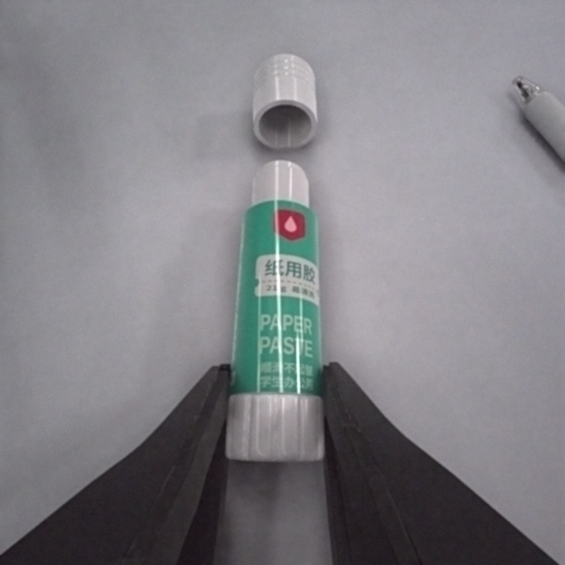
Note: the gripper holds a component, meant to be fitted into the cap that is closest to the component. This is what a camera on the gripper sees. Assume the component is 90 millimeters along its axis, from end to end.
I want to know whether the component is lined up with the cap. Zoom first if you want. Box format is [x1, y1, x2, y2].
[110, 70, 450, 410]
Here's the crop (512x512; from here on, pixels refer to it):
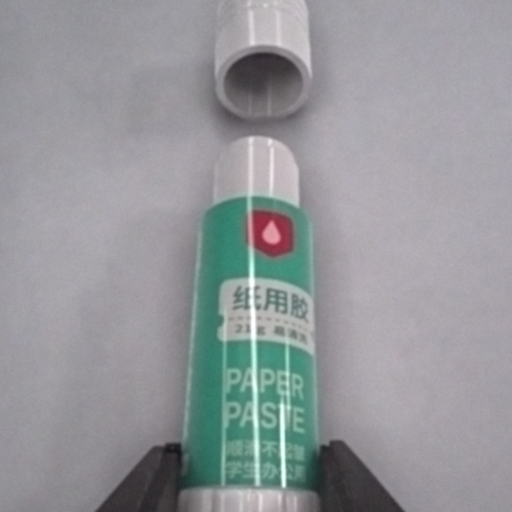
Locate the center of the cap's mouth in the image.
[263, 86]
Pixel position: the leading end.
[257, 162]
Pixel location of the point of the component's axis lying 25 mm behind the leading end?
[255, 253]
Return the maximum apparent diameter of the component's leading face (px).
74
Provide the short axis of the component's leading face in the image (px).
51
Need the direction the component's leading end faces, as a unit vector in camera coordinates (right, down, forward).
[0.02, -0.91, 0.41]
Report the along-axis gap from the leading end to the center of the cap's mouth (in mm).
26.9
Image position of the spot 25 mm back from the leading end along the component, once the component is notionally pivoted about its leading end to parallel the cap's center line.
[257, 254]
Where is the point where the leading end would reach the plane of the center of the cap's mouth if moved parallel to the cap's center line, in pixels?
[256, 78]
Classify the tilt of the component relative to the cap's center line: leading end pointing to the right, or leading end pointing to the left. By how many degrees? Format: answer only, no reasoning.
1° right
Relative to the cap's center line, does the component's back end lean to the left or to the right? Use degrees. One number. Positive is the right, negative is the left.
-1
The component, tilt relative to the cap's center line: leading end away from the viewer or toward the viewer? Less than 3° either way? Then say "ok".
ok
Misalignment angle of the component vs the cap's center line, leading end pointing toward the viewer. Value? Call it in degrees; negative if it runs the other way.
-1
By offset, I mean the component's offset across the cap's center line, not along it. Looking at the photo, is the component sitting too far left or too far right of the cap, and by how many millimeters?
Too far left, 1.8 mm
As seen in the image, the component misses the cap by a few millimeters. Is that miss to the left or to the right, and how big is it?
To the left, 1.8 mm
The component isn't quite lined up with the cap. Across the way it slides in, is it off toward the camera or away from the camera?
toward
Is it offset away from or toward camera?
Toward
